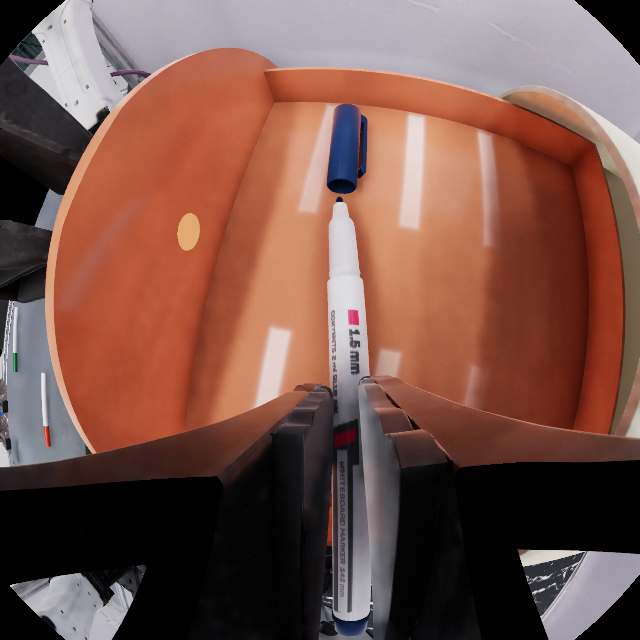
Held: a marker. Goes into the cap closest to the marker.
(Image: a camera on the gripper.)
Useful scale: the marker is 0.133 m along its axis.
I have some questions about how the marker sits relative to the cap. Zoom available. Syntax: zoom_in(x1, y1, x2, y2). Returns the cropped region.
zoom_in(270, 130, 430, 290)
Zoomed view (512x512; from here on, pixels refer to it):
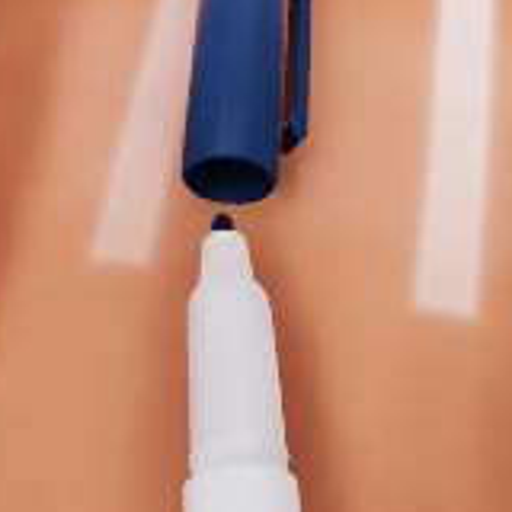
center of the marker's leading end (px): x=221, y=214
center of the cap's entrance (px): x=229, y=181
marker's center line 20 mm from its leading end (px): x=232, y=367
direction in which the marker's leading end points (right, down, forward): [-0.01, -0.94, 0.34]
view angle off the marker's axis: 46°
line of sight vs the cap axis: 57°
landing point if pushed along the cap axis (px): x=226, y=158

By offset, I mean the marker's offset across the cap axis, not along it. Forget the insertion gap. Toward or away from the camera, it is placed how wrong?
Too much toward the camera

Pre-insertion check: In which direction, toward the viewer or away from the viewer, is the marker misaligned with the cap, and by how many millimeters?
Toward the viewer, 4.7 mm

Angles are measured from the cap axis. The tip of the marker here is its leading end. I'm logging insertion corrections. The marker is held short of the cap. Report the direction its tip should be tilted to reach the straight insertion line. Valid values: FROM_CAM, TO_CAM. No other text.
TO_CAM

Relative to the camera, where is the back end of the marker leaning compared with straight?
Toward the camera

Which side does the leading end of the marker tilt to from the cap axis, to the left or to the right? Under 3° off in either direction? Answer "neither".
left

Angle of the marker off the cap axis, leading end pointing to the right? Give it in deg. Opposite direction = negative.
-7
